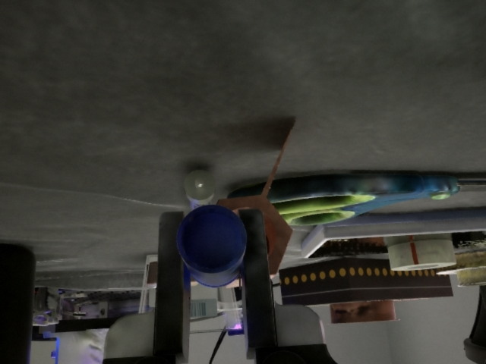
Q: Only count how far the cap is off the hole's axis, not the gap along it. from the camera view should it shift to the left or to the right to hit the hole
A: to the right
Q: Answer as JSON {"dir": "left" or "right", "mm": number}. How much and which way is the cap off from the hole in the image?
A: {"dir": "left", "mm": 11}
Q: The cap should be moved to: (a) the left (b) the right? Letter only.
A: b
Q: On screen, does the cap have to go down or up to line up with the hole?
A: Up
